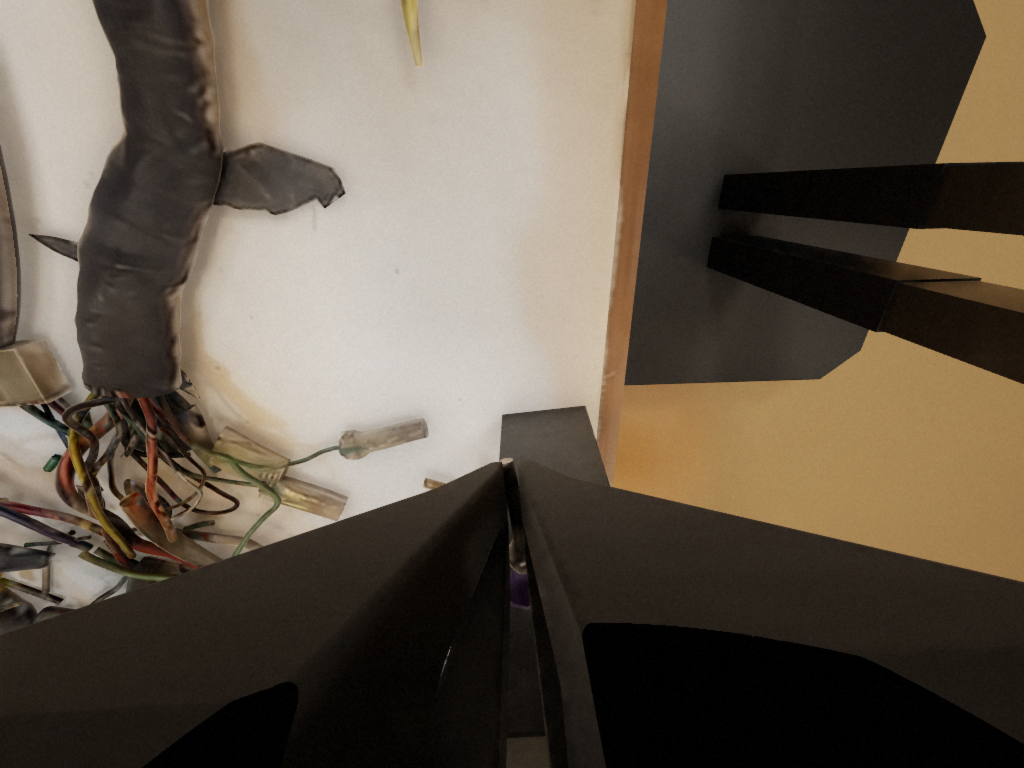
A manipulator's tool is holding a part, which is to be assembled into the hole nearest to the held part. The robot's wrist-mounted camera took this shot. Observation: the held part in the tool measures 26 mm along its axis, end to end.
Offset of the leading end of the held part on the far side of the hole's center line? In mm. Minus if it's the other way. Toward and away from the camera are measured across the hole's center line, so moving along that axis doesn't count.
-2.0
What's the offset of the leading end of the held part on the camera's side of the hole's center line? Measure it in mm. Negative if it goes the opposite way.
2.0
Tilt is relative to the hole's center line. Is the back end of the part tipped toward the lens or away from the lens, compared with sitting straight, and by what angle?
Away from the lens, 15°
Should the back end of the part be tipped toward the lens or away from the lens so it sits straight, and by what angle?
Toward the lens, 15°
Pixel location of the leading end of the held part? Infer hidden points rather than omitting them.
[523, 568]
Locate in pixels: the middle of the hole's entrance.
[526, 585]
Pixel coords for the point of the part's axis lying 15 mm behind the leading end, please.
[512, 509]
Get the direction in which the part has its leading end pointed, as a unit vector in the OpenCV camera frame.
[0.17, 0.96, 0.20]
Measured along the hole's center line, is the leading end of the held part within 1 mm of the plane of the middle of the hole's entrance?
No
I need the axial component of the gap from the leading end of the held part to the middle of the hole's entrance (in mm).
8.5
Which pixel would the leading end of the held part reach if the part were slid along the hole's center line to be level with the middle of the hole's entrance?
[528, 593]
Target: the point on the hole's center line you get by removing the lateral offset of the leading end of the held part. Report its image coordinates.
[522, 561]
